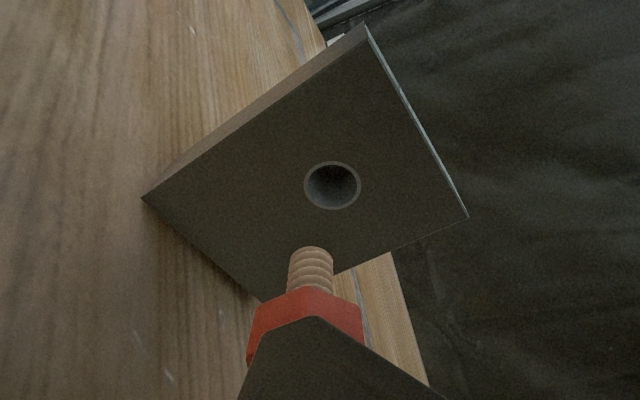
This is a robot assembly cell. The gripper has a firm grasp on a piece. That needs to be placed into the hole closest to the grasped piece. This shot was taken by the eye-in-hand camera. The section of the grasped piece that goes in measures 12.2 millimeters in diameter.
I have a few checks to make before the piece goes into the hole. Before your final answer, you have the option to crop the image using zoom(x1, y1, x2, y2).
zoom(170, 110, 420, 360)
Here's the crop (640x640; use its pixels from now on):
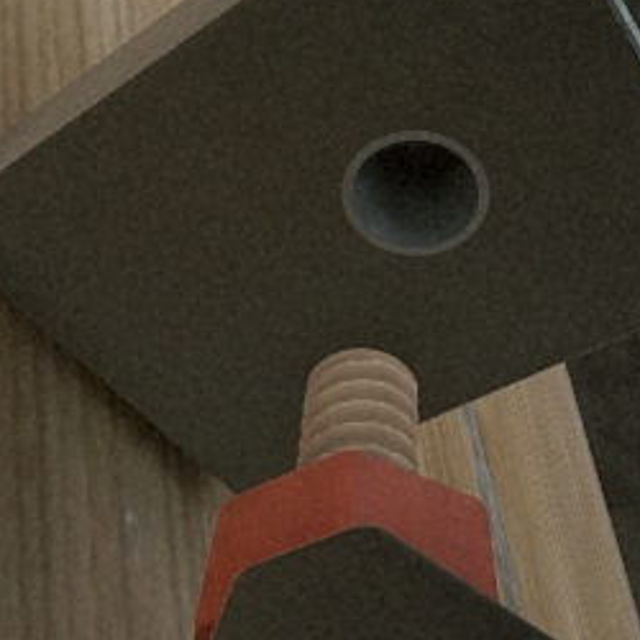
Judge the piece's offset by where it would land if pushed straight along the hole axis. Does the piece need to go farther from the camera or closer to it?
Closer to the camera, by 4.1 mm.
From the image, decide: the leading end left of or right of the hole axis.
Left
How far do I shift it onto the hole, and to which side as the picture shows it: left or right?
4.6 mm to the right
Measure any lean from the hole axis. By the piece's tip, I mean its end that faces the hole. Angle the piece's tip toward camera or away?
toward
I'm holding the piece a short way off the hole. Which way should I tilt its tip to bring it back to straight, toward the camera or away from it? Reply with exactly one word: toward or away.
toward
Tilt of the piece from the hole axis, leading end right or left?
Left
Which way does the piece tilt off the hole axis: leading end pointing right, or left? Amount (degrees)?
3° left
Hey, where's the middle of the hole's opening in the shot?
(415, 196)
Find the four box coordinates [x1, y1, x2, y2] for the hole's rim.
[351, 140, 478, 247]
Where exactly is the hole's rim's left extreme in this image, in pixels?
(351, 191)
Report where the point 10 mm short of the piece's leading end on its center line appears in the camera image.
(359, 453)
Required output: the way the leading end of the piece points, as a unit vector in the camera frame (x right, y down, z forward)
[0.01, -0.53, 0.85]
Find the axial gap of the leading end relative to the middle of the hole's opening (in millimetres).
33.2
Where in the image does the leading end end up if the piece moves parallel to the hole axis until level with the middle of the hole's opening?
(380, 217)
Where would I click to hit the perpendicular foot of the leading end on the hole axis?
(406, 362)
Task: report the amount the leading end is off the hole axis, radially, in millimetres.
6.1
